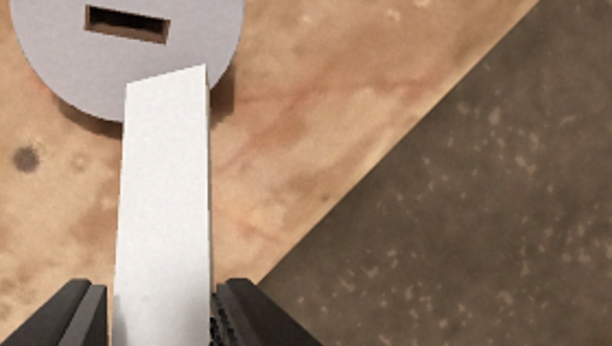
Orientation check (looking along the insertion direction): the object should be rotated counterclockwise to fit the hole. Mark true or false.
False
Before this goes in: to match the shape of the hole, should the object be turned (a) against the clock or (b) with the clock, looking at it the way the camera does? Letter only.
b
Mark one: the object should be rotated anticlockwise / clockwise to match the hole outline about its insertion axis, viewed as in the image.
clockwise
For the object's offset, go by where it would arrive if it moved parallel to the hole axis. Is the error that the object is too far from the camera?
No
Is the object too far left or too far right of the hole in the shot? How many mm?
Right, 12 mm
